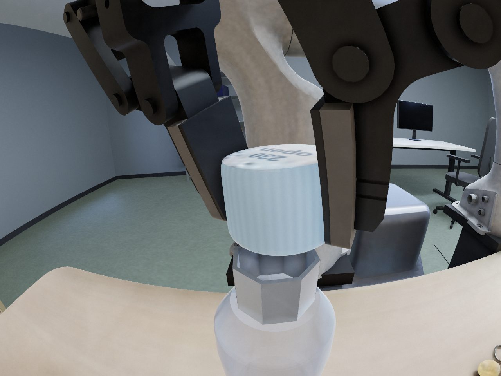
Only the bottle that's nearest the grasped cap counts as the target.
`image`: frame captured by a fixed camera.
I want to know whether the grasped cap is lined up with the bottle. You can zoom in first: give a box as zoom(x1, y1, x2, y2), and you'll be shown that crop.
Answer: zoom(170, 150, 360, 340)
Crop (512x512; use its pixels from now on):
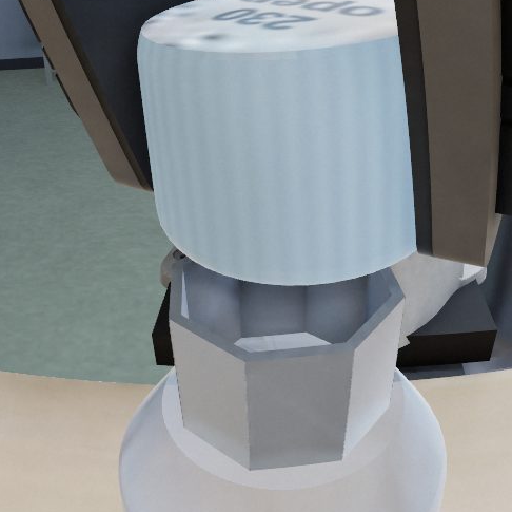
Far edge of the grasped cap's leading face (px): (300, 138)
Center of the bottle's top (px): (283, 281)
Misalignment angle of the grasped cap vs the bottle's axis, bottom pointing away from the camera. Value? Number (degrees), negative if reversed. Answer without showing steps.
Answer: 3
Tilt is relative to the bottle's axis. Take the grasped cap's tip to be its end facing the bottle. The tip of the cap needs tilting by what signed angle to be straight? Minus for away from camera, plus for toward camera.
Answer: +3°
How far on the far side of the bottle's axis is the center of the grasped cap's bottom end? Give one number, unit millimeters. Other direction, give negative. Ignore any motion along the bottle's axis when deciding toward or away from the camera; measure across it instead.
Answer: 4.3
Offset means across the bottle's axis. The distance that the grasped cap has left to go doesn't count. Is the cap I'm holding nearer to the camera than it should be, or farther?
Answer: It's farther than it should be.
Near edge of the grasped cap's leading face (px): (306, 289)
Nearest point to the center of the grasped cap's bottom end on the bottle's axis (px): (282, 216)
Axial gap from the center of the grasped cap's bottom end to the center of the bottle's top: 8.9 mm
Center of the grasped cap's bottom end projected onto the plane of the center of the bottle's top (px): (303, 261)
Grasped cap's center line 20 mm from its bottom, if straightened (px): (301, 28)
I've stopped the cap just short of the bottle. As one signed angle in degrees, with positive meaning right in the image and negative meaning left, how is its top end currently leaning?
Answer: -3°
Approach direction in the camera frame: [0.06, 0.95, 0.31]
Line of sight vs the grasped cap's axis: 60°
